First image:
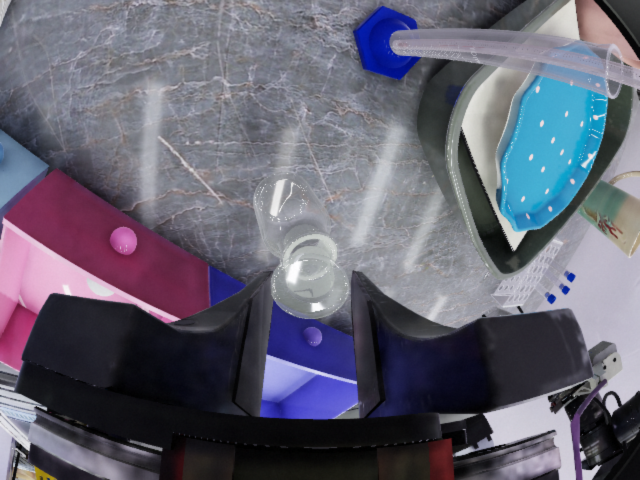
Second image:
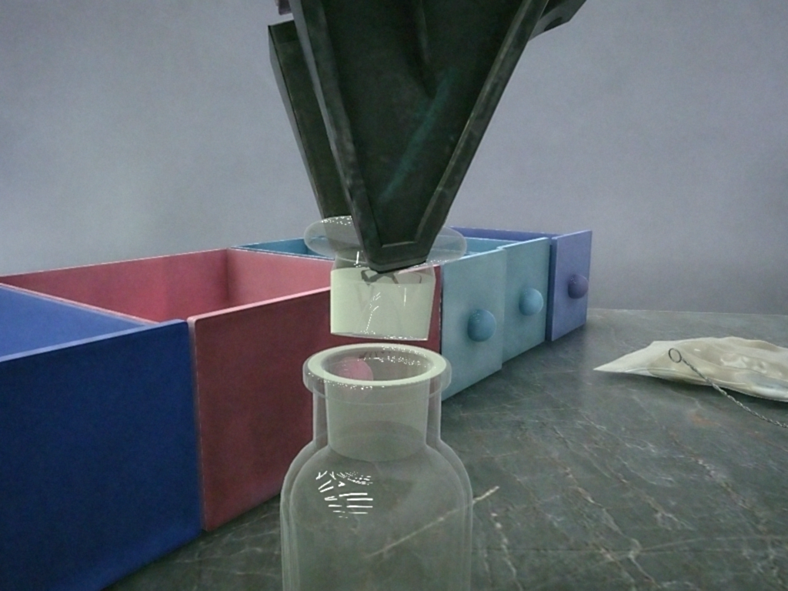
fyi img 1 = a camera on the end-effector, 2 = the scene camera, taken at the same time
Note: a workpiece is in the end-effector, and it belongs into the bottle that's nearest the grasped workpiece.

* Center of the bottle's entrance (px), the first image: (310, 258)
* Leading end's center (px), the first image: (310, 264)
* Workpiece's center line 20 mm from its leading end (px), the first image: (309, 285)
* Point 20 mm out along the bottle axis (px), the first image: (322, 281)
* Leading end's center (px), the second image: (379, 336)
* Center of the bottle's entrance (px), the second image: (377, 362)
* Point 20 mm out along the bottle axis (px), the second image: (377, 276)
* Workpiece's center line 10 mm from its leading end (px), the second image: (382, 293)
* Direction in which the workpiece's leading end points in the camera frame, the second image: [-0.06, 0.99, -0.11]
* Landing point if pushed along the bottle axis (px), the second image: (379, 360)
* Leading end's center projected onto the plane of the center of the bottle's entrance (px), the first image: (307, 257)

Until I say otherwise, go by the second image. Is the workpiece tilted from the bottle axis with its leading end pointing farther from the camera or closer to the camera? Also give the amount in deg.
Closer, 17.8°

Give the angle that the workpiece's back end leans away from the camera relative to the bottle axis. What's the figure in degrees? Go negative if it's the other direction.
17.8

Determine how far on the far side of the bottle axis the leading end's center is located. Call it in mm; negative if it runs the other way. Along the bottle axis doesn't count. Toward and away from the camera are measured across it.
2.0

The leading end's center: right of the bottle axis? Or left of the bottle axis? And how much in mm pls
Right, 0.4 mm

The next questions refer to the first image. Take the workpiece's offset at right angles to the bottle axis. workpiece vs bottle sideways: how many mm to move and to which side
1.6 mm, right

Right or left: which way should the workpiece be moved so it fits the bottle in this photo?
right

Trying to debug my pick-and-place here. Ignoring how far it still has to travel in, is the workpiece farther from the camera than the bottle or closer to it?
Closer

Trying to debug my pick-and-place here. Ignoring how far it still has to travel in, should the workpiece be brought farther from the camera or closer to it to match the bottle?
Farther
